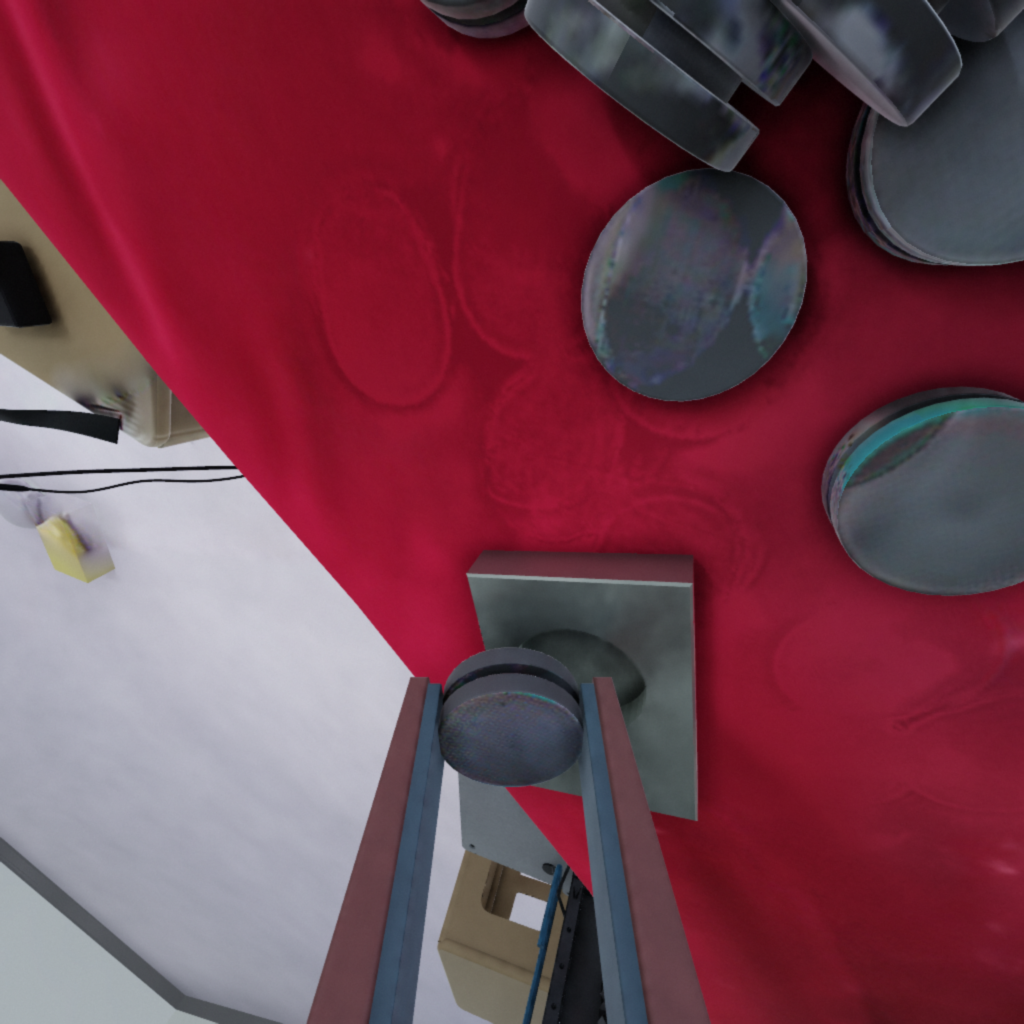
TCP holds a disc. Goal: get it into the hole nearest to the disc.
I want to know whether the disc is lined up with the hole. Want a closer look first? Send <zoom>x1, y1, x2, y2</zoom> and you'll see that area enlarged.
<zoom>360, 470, 740, 850</zoom>
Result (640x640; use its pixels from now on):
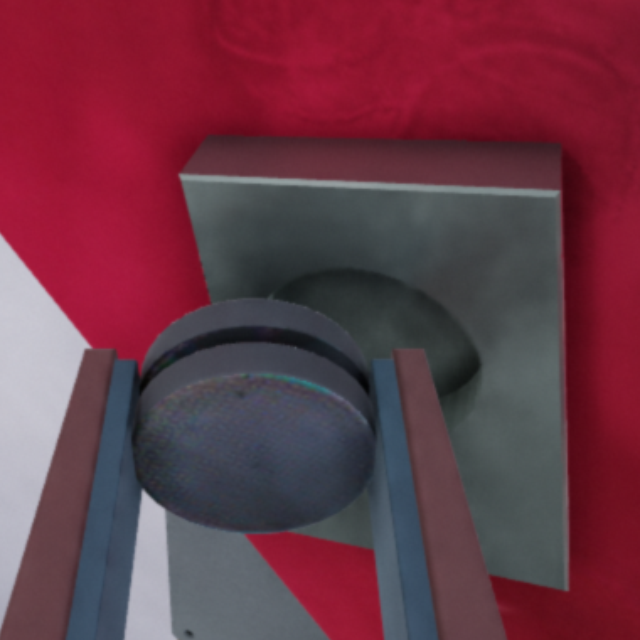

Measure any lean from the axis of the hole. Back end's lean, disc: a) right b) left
a

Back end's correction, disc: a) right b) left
b

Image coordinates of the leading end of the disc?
(254, 380)

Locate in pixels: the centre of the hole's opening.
(365, 358)

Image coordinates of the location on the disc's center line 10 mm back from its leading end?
(254, 441)

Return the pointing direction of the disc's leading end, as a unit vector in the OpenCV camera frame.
[0.01, -0.48, 0.88]

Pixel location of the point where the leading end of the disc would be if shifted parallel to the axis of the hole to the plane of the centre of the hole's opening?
(274, 334)

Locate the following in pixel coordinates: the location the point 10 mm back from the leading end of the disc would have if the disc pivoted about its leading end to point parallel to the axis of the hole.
(230, 437)
